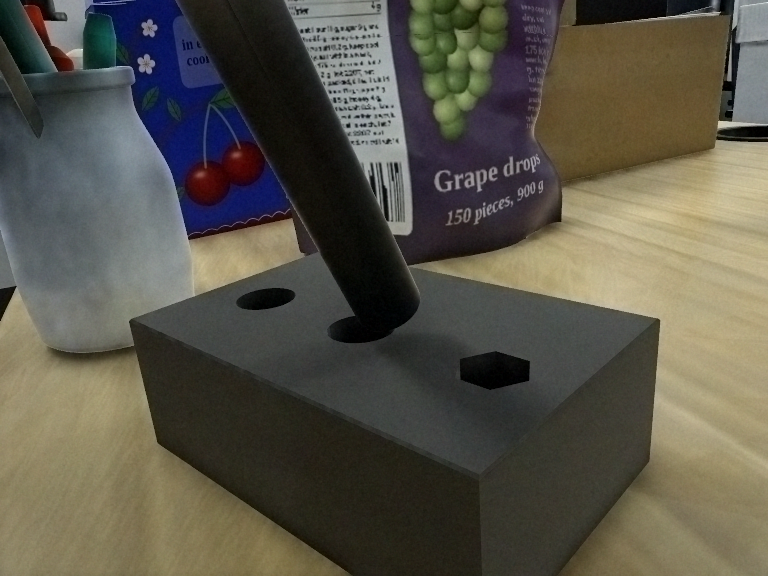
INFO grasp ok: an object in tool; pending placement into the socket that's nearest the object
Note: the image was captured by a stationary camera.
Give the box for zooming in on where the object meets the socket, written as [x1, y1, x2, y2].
[220, 100, 550, 430]
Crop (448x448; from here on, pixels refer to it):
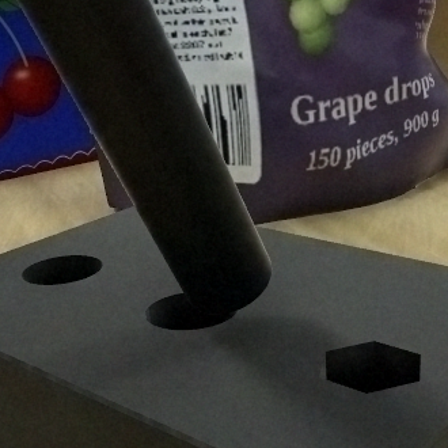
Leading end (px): [230, 282]
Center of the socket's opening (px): [191, 309]
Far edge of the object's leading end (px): [222, 254]
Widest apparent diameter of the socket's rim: 94 px
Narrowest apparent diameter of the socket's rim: 38 px
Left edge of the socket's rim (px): [144, 314]
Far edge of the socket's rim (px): [191, 291]
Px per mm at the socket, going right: 5.7
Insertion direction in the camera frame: [0.08, 0.94, 0.35]
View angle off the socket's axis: 66.4 deg
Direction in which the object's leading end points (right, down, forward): [0.35, 0.69, 0.63]
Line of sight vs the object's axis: 49.4 deg
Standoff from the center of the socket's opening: 7 mm
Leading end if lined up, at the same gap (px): [187, 270]
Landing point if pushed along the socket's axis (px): [233, 323]

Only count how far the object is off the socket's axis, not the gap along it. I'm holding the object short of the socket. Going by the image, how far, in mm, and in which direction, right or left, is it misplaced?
7 mm, right

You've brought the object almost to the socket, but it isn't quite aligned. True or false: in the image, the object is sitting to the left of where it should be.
False

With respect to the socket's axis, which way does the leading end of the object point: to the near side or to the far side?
Far side

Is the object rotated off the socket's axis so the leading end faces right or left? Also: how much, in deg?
Right, 17.5 deg

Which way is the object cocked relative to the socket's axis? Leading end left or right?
Right

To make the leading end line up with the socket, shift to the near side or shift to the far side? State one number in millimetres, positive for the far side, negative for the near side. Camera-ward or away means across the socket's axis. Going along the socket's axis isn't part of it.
+7

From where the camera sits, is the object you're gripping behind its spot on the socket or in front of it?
In front
